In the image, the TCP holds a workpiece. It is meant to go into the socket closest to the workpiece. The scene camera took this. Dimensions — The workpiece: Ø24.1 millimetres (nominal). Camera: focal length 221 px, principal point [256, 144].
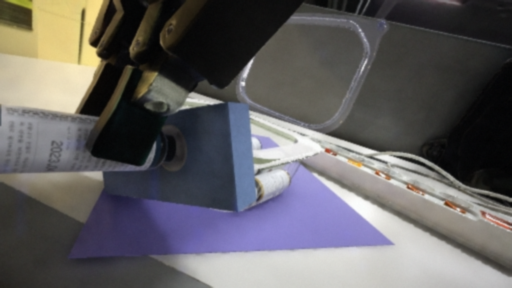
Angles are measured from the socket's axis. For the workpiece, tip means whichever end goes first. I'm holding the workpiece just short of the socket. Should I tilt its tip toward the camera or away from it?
Away from the camera.
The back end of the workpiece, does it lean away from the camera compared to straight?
Yes
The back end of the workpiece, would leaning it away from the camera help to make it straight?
No
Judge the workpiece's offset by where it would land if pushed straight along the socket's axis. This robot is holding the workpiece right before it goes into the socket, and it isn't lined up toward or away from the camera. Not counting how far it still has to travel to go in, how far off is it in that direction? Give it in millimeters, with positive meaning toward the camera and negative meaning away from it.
+1.9 mm
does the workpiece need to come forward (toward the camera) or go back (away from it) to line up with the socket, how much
back, 1.9 mm
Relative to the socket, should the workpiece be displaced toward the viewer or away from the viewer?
Away from the viewer
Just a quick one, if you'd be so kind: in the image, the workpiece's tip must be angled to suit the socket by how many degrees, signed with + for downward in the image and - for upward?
-11°
